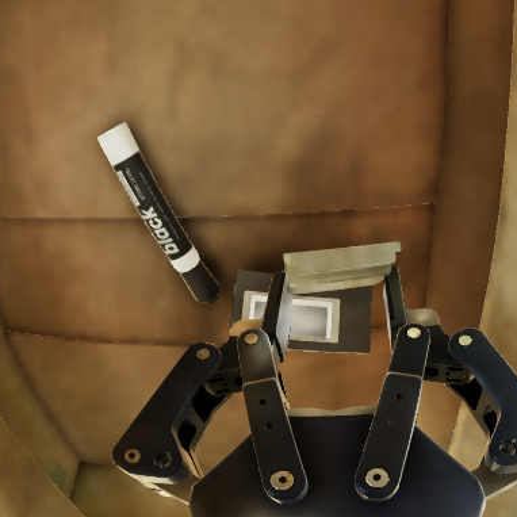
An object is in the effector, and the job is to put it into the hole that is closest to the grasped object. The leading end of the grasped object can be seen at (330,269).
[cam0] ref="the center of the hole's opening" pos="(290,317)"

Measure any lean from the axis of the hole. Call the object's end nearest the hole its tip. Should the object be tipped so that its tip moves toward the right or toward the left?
Its tip should move toward the right.
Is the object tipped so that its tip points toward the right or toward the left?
Its tip points toward the left.
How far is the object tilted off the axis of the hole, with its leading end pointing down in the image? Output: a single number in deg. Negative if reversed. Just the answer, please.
-15
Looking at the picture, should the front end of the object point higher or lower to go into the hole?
lower
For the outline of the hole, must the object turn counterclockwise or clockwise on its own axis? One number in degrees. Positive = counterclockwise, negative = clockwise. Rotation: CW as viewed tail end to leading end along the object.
-11
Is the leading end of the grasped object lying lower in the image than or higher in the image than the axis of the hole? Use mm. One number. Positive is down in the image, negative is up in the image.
-19.7
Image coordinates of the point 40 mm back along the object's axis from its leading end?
(347,273)
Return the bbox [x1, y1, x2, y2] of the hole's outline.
[248, 294, 332, 338]
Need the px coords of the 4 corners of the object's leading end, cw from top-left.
(283,253), (372,244), (376,284), (287,294)
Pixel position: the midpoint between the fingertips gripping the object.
(336,281)
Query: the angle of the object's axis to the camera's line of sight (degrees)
9°
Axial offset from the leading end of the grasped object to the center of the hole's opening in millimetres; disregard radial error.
Unclear from nearly end-on: probably 20 to 43 mm. A look from the side would help.
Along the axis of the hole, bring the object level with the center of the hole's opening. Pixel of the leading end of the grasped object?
(323,283)
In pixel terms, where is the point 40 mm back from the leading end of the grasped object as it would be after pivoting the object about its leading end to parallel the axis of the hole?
(342,246)
